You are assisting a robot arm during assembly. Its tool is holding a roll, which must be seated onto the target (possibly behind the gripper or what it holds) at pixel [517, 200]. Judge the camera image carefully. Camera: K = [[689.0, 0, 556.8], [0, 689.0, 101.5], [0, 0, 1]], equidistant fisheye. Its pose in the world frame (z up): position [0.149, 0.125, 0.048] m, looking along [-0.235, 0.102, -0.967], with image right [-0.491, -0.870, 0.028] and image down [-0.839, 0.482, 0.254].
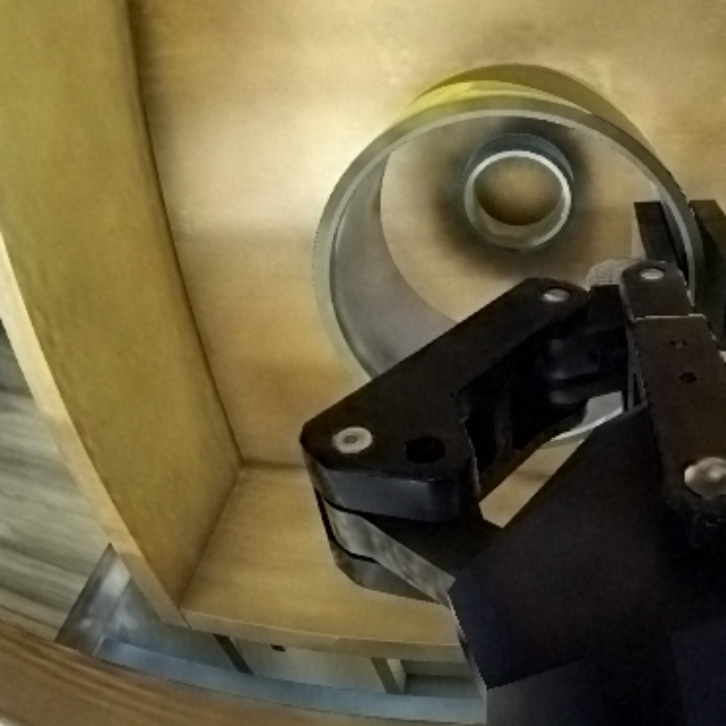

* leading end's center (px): (515, 214)
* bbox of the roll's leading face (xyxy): [366, 63, 665, 346]
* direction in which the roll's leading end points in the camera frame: [-0.02, -0.17, 0.98]
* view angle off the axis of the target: 23°
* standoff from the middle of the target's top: 6 mm
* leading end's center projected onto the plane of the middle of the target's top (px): (516, 206)

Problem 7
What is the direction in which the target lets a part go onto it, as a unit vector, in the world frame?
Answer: [0.00, 0.00, -1.00]

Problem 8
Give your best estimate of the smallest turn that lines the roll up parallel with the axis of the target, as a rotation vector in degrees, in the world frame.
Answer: [-2, -4, 0]

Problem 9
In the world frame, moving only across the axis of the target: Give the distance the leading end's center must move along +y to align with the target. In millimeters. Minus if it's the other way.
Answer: -1

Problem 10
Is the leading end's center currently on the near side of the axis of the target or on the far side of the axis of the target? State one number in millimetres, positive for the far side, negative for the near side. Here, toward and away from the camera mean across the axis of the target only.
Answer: 2

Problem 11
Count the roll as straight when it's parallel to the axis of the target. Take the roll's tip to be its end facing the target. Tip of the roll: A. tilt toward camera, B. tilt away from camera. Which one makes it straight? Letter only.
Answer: A

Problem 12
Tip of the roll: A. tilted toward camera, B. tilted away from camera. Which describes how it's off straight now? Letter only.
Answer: B
